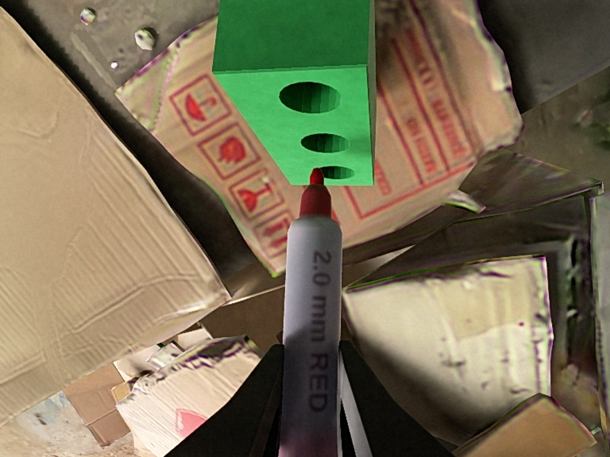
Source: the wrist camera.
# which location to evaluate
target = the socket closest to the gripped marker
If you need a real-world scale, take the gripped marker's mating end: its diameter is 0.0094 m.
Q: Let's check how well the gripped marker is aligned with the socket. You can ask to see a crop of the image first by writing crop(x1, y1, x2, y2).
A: crop(240, 130, 410, 300)
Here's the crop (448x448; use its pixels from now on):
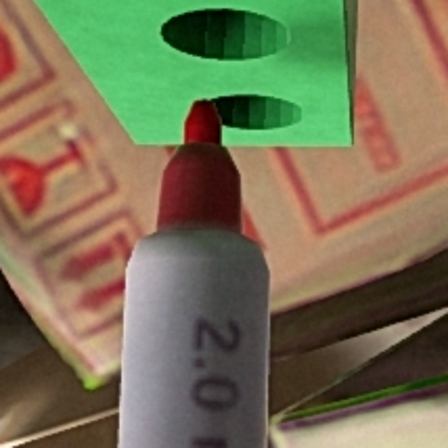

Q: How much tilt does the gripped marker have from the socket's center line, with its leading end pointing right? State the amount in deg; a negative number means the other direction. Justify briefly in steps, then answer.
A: Leading end at (203, 98)
30 mm back along its center line: (195, 360)
If it were straight, that would be at (187, 359)
The difference has a component of 7.4 px right
At about 9.11 px/mm, that's 7.4 / 9.11 = 0.8 mm
Its rear end leans asin(0.8 / 30) = 2° that way, so its leading end points left
Answer: -2

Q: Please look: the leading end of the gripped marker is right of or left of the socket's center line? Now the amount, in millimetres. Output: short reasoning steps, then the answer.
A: Leading end at (203, 98), socket at (225, 36)
Gap along the axis ≈ 7.8 mm
Pushed straight in, it lands at (207, 35)
Its miss has a component of 17.5 px left
Scale that way ≈ 8.62 px/mm
Offset = 17.5 / 8.62 = 2.0 mm
Answer: Left, 2.0 mm

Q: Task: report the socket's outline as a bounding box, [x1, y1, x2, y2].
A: [160, 8, 290, 60]

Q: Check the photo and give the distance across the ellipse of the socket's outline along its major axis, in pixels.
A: 131 px

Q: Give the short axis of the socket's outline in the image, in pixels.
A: 51 px

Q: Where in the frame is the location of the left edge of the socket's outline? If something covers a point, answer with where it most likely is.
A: (159, 32)

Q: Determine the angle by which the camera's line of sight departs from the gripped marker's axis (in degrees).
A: 72°

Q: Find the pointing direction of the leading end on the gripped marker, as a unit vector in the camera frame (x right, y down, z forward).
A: [0.04, -0.98, 0.17]

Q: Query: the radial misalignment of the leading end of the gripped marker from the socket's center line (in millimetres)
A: 2.0 mm
